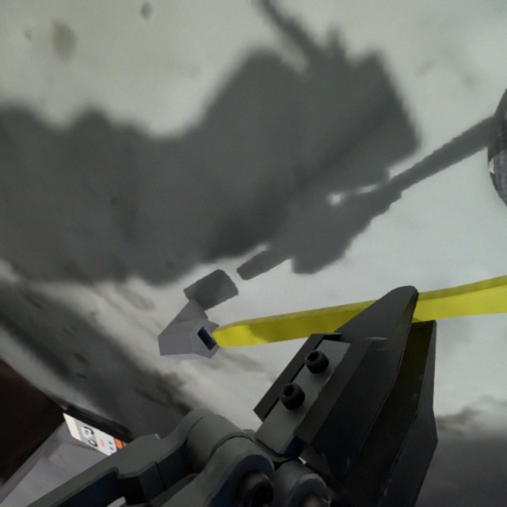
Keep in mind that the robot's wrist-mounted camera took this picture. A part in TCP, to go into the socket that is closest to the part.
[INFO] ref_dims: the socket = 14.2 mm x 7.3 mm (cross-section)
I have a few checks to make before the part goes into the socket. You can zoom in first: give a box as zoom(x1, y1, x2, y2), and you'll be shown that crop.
zoom(180, 290, 290, 400)
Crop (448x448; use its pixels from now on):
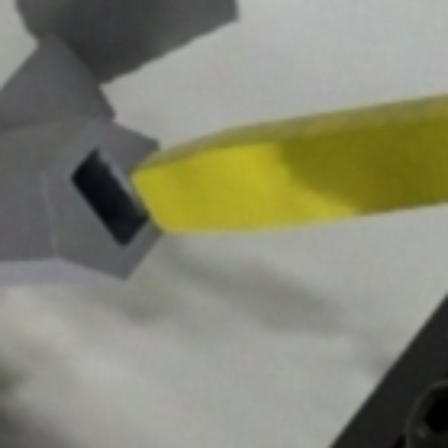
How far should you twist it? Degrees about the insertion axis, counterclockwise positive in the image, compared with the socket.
+7
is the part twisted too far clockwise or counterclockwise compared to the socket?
clockwise
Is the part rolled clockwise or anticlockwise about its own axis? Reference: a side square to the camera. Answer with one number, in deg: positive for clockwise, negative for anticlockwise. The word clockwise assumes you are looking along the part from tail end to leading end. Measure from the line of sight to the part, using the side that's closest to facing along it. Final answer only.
-29
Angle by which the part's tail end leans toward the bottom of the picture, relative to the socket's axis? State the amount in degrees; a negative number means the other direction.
-1
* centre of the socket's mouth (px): [111, 196]
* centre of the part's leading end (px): [155, 191]
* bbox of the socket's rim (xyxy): [67, 143, 152, 250]
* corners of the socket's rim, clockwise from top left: [99, 143], [152, 215], [123, 250], [67, 177]
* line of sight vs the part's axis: 36 degrees
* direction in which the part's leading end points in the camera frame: [-0.67, 0.28, 0.69]
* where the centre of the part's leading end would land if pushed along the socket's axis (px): [111, 197]
